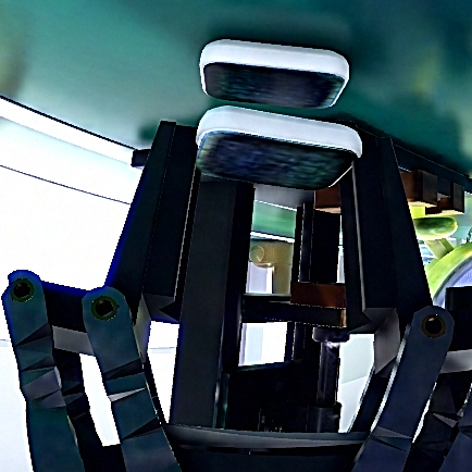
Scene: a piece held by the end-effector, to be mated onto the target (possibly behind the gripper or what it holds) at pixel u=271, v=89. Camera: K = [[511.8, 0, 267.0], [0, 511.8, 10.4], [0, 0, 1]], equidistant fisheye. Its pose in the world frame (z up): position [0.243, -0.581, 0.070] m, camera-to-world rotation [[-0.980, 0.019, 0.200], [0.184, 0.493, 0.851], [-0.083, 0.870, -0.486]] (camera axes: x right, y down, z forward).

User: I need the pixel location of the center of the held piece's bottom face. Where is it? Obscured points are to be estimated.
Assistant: [274, 133]
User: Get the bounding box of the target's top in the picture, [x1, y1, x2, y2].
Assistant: [199, 62, 347, 110]
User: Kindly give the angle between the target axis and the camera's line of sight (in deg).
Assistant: 70 degrees
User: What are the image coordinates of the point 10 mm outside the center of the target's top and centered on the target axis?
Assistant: [269, 117]
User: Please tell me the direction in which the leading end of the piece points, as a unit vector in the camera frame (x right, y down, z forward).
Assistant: [0.06, -0.76, 0.64]
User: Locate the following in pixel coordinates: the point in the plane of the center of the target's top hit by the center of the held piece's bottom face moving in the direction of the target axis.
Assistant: [278, 81]
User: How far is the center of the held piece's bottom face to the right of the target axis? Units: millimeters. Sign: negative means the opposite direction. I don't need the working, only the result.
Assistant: 2
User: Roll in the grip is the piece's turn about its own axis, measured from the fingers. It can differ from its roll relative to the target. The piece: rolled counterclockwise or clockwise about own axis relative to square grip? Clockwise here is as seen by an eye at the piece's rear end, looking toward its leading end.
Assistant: clockwise
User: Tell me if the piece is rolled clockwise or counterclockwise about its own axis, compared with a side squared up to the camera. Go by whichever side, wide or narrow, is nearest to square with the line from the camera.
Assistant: clockwise
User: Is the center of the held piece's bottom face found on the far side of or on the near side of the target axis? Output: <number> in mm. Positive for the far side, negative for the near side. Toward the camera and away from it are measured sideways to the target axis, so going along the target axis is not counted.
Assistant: -7
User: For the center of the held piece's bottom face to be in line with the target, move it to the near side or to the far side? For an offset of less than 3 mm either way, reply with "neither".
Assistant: far side
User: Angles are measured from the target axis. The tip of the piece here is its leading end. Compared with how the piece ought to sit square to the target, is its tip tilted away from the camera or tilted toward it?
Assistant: Away from the camera
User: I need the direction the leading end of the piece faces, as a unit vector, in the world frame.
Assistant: [0.06, 0.18, -0.98]
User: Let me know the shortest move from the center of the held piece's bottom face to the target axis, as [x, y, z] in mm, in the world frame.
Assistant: [3.4, 6.5, 0.0]
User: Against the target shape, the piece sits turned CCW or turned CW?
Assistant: CW
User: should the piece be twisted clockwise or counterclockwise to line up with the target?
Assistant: counterclockwise
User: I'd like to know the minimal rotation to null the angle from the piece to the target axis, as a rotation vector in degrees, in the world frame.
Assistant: [-11, 3, 0]
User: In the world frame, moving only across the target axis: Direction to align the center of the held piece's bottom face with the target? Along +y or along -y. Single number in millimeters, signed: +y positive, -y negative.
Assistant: 7
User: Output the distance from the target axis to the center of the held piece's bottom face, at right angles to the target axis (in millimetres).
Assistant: 7 mm
